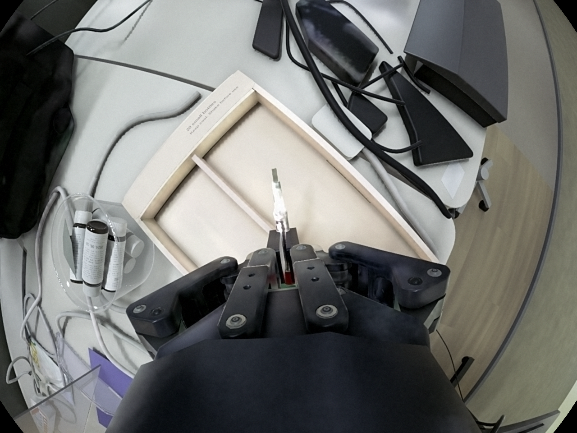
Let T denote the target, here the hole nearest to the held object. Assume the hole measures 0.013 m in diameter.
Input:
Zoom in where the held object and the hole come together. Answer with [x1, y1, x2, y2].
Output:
[250, 220, 350, 320]
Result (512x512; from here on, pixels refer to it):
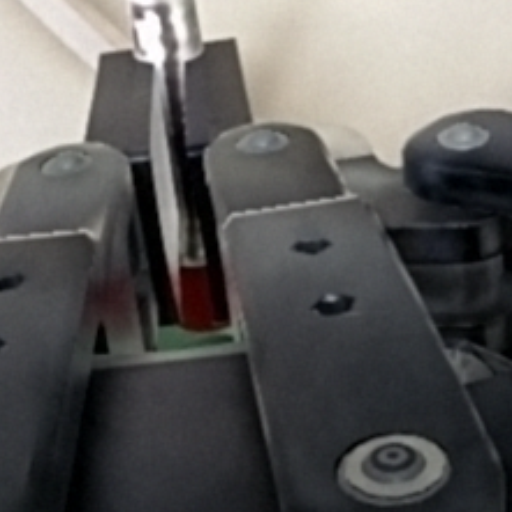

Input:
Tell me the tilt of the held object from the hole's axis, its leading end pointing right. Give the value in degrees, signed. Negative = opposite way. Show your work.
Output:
Leading end at (210, 318)
30 mm back along its center line: (180, 126)
If it were straight, that would be at (181, 126)
The difference has a component of 0.7 px left
At about 7.64 px/mm, that's 0.7 / 7.64 = 0.1 mm
Its tail end leans asin(0.1 / 30) = 0° that way
Answer: 0

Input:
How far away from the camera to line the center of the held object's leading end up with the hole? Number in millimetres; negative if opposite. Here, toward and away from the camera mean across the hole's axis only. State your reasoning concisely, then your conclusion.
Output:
Leading end at (210, 318), hole at (215, 358)
Gap along the axis ≈ 9.3 mm
Pushed straight in, it lands at (218, 371)
Its miss has a component of 12.8 px closer to the camera
Scale that way ≈ 3.83 px/mm
Offset = 12.8 / 3.83 = 3.3 mm
Answer: 3.3

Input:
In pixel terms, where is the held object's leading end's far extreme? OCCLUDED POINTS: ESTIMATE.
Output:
(206, 297)

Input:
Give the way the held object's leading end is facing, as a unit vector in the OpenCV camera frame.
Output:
[0.13, 0.95, 0.28]

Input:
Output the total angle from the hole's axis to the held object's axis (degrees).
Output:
0°
